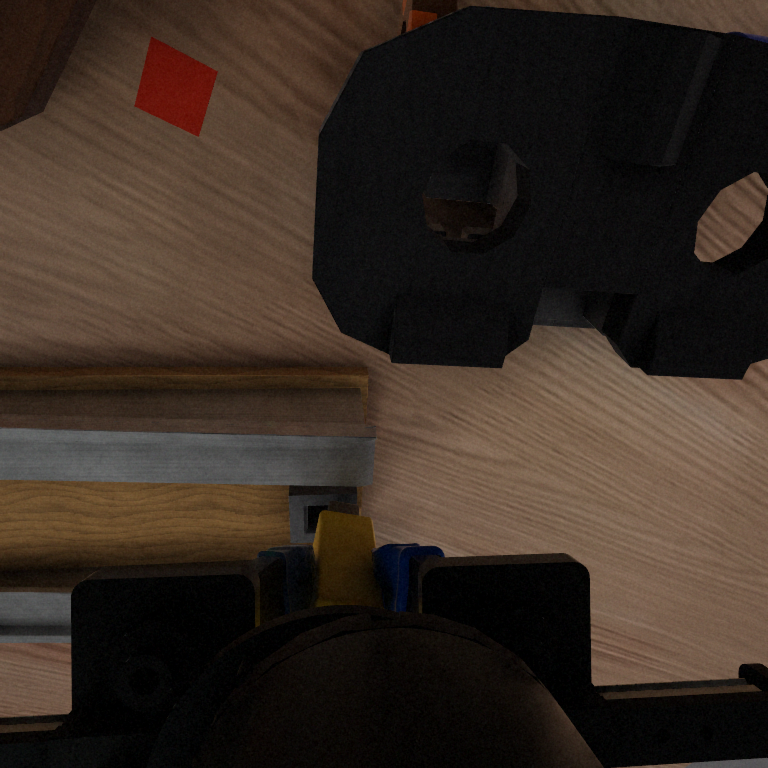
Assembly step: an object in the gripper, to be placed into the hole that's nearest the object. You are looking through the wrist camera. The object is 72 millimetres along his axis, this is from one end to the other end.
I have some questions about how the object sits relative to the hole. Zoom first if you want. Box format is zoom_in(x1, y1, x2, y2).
zoom_in(250, 420, 460, 630)
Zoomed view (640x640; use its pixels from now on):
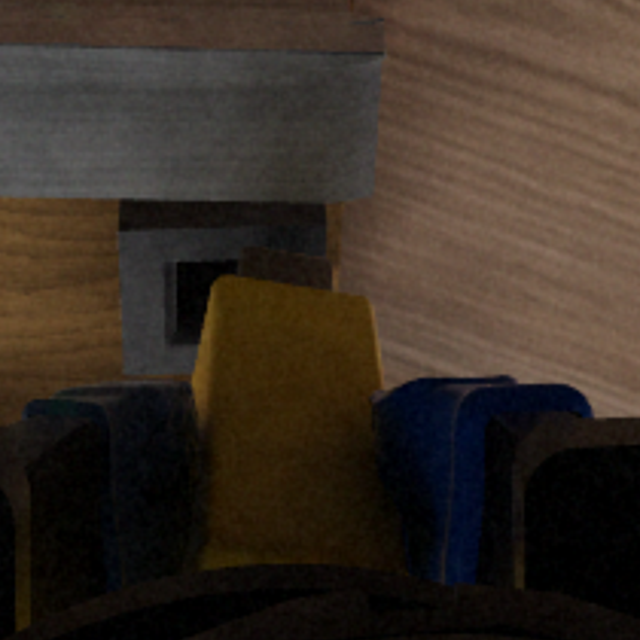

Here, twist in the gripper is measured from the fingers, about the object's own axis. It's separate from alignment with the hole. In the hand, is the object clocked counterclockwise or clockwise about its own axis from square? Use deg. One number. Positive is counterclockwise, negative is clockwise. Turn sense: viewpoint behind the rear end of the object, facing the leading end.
-12

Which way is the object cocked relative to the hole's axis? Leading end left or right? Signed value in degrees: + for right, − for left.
1

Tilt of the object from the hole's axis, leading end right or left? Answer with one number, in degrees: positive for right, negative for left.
1

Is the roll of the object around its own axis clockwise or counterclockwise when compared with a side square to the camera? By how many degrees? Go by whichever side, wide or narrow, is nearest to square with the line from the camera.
Clockwise, 13 degrees

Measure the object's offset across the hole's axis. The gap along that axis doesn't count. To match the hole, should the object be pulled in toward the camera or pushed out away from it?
Pushed out

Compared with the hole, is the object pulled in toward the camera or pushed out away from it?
Pulled in

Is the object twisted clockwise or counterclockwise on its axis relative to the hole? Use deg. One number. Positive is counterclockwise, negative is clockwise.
-11

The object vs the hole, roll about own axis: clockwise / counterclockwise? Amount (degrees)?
Clockwise, 11 degrees

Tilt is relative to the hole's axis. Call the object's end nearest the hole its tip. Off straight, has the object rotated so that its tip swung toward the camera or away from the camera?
Away from the camera

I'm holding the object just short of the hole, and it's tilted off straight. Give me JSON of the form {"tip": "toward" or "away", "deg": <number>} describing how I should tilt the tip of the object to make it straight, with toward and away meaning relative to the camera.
{"tip": "toward", "deg": 18}

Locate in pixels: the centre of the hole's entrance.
(223, 302)

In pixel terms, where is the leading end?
(277, 283)

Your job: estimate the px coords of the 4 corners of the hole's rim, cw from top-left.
(167, 264), (278, 261), (276, 339), (169, 343)

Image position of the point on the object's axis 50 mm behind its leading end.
(284, 506)

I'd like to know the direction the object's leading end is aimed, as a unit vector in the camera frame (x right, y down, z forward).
[-0.09, -0.23, 0.97]

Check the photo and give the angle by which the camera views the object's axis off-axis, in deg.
27 degrees

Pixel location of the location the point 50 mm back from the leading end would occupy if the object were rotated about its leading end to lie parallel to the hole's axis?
(296, 619)

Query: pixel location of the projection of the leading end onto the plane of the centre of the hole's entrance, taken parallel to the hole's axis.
(276, 260)
